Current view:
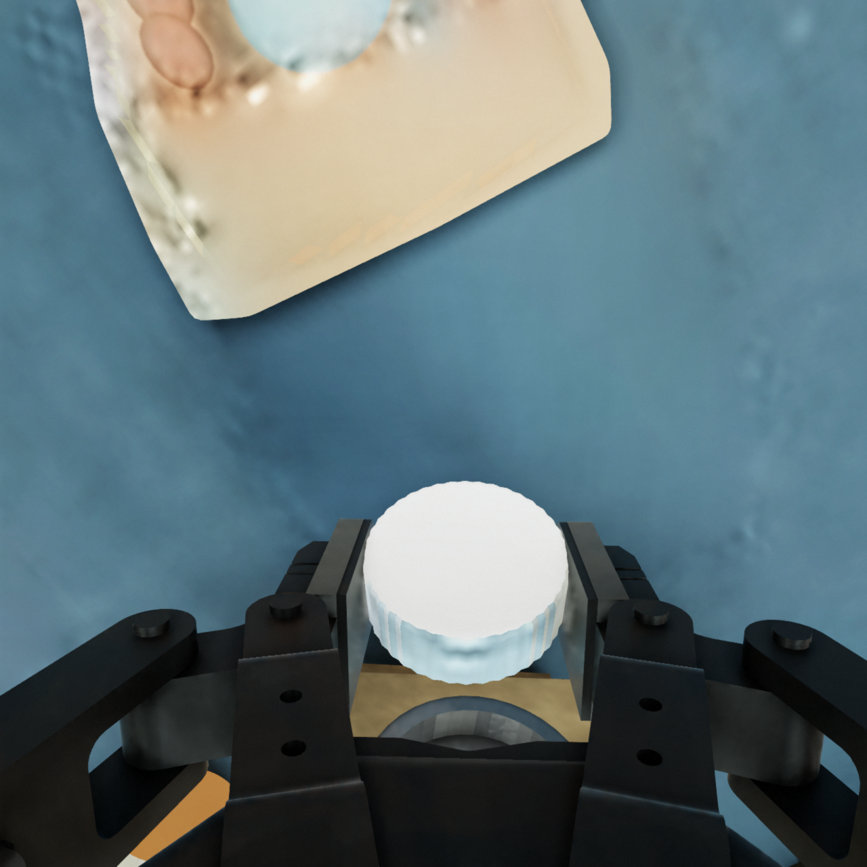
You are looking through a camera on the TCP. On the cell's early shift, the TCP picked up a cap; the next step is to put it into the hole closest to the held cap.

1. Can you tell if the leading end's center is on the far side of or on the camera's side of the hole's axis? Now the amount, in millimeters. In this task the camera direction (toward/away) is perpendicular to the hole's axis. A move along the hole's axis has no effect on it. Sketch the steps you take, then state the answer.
Leading end at [465, 596], hole at [480, 794]
Gap along the axis ≈ 40.0 mm
Pushed straight in, it lands at [442, 729]
Its miss has a component of 53.9 px away from the camera
Scale that way ≈ 3.96 px/mm
Offset = 53.9 / 3.96 = 13.6 mm
Answer: 13.6 mm to the far side

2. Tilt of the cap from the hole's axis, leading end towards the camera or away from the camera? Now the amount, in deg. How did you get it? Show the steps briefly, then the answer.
If it were straight, the cap would be seen about 48° from end-on
It's seen about 37° from end-on
Its rear end leans 48 - 37 = 11° towards the camera, so its leading end points away from the camera
Answer: 11° away

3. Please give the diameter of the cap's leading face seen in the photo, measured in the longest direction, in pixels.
197

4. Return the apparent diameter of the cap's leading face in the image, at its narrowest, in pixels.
161

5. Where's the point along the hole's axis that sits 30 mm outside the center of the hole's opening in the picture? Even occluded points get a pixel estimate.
[502, 695]

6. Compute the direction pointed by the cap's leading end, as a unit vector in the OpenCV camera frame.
[0.02, 0.75, 0.66]

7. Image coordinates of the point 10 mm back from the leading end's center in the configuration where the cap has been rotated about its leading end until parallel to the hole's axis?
[471, 558]

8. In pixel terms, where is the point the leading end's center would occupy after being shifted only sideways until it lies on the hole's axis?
[510, 658]

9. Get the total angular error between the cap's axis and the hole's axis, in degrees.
13
